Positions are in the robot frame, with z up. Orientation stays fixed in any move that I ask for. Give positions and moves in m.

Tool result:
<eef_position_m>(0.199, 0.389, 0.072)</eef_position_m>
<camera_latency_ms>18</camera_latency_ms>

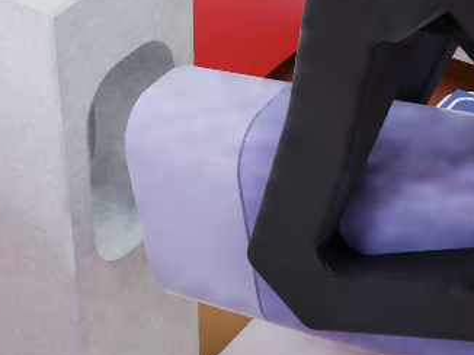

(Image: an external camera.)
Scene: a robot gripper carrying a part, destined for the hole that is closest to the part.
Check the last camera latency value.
18 ms
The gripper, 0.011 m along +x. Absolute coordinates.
(0.210, 0.389, 0.072)
